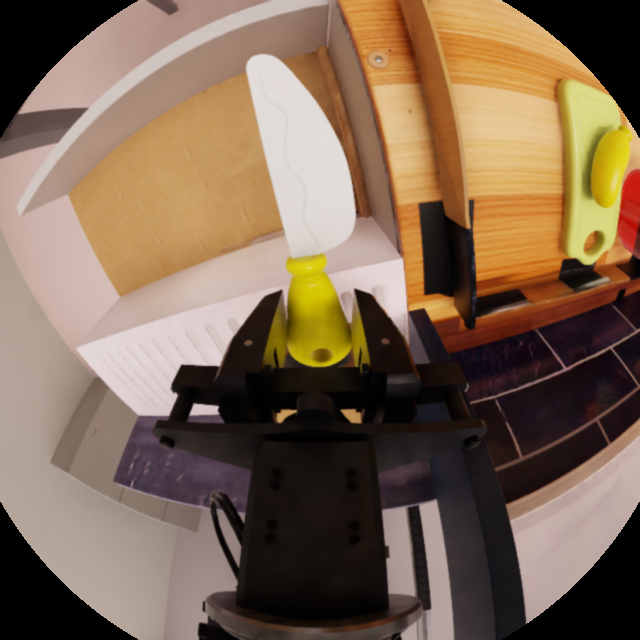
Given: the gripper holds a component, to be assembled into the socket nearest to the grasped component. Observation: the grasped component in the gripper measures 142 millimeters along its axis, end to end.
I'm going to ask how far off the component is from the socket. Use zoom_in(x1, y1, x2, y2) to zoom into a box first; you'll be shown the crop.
zoom_in(110, 90, 500, 480)
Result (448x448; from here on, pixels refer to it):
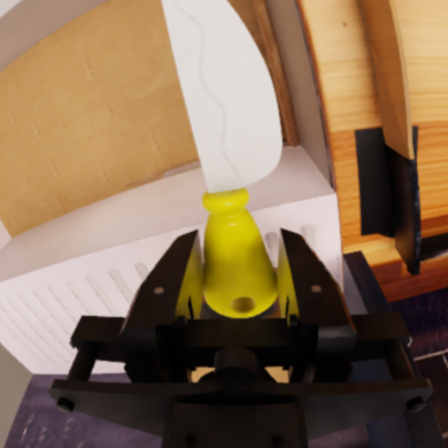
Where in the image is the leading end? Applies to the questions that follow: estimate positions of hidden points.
(244, 313)
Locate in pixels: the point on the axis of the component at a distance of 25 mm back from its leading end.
(238, 270)
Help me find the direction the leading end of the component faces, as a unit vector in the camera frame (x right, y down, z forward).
[0.11, 0.81, 0.58]
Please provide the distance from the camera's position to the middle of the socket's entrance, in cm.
14.1 cm
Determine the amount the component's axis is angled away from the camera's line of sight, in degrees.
45.1
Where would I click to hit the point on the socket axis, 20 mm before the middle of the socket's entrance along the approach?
(234, 276)
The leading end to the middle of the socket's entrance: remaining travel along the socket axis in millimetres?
2.6 mm
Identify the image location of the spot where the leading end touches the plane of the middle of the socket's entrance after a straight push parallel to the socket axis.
(244, 317)
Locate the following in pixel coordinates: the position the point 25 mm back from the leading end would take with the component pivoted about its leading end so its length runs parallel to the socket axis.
(242, 271)
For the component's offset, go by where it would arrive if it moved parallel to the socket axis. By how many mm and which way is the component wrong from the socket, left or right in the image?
3.2 mm right
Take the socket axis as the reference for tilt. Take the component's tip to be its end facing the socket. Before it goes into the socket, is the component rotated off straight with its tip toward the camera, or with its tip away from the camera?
It's rotated with its tip toward the camera.
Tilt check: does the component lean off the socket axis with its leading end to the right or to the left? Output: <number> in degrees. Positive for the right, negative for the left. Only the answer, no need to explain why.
3.6
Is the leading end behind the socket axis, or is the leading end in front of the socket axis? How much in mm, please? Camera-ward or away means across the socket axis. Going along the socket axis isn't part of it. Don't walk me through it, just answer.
6.1 mm in front
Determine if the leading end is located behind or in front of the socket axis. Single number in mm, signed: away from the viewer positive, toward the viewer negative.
-6.1
